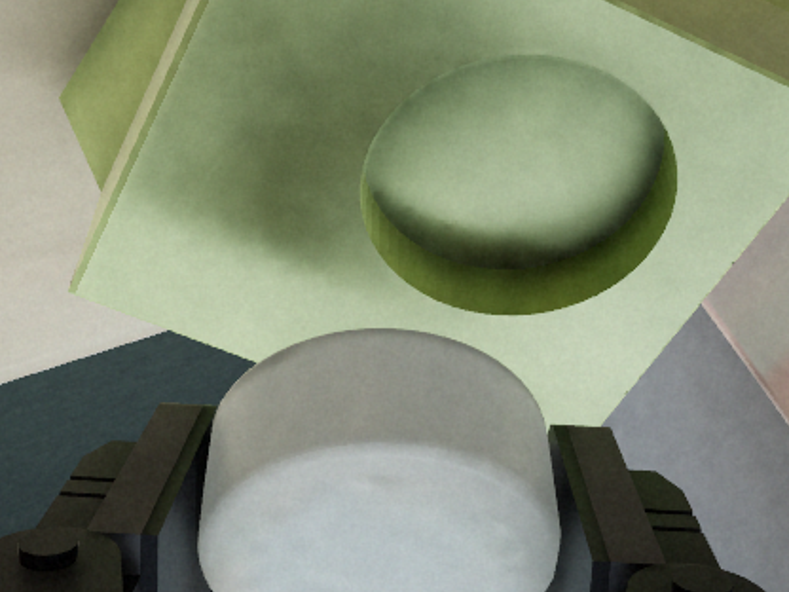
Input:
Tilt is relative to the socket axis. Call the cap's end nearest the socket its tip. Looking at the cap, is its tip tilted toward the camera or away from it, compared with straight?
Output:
toward
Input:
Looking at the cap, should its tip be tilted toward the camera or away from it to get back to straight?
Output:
away
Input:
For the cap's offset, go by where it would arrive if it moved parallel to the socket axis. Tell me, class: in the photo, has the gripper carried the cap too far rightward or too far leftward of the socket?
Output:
It has carried it too far leftward.
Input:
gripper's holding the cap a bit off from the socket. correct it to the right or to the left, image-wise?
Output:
to the right
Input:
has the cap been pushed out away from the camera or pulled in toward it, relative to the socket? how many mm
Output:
pushed out away from the camera, 14.1 mm
